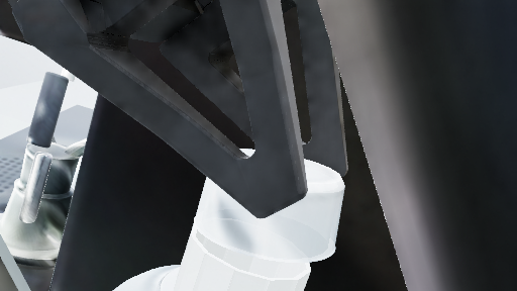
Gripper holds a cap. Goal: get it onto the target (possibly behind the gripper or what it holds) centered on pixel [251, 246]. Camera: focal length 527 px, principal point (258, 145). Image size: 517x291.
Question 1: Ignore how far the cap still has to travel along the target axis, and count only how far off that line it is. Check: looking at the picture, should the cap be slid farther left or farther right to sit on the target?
Farther left
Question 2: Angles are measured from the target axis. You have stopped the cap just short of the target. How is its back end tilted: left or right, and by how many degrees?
Left, 8°
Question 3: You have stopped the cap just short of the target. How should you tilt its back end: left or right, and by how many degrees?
Right, 8°
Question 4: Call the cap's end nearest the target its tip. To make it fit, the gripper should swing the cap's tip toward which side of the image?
Left
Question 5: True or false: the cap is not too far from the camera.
False
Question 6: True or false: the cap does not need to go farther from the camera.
True
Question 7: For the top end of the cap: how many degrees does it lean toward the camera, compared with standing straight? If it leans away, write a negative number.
-2°
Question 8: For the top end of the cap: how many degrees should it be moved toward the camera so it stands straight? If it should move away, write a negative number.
+2°
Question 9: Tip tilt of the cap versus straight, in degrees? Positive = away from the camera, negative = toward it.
-2°
